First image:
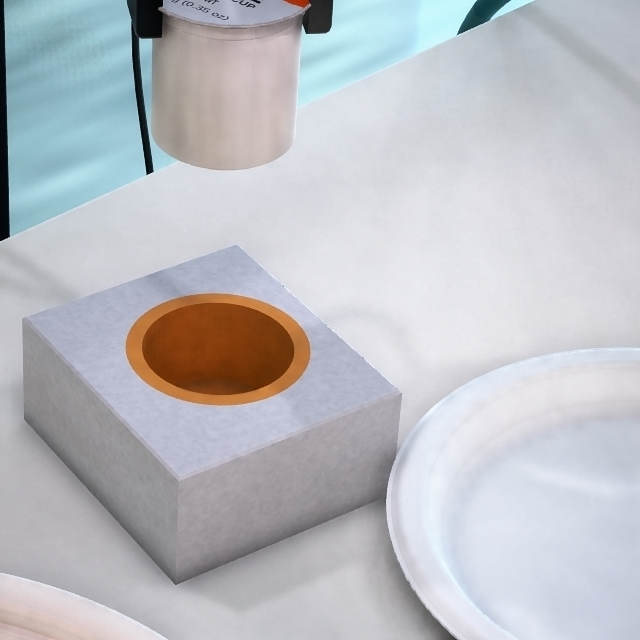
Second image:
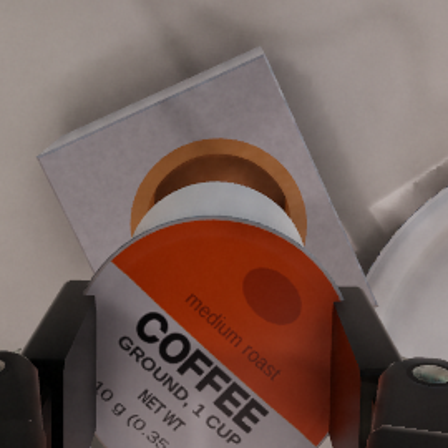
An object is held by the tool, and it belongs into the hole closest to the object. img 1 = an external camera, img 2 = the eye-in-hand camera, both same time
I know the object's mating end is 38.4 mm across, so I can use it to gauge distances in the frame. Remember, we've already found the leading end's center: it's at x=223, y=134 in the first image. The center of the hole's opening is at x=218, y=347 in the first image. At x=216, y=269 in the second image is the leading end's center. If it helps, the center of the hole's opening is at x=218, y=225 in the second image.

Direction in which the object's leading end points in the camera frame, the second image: [-0.01, -0.09, 1.00]
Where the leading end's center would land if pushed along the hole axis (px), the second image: x=220, y=196
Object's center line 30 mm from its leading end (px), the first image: x=227, y=35
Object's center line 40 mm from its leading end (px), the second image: x=213, y=344
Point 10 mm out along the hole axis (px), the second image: x=218, y=235
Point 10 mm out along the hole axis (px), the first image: x=219, y=318
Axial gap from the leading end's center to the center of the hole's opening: 64.5 mm
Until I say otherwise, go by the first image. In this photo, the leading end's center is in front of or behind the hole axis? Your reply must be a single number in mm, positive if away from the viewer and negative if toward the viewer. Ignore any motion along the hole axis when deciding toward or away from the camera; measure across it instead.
8.5
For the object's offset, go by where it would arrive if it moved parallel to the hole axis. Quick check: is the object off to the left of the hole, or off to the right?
It's off to the left.
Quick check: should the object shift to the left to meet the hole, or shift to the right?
It should shift to the right.
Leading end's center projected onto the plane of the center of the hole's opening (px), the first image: x=215, y=329
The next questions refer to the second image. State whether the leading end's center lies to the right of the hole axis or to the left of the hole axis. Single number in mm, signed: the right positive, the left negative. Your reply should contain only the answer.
0.4
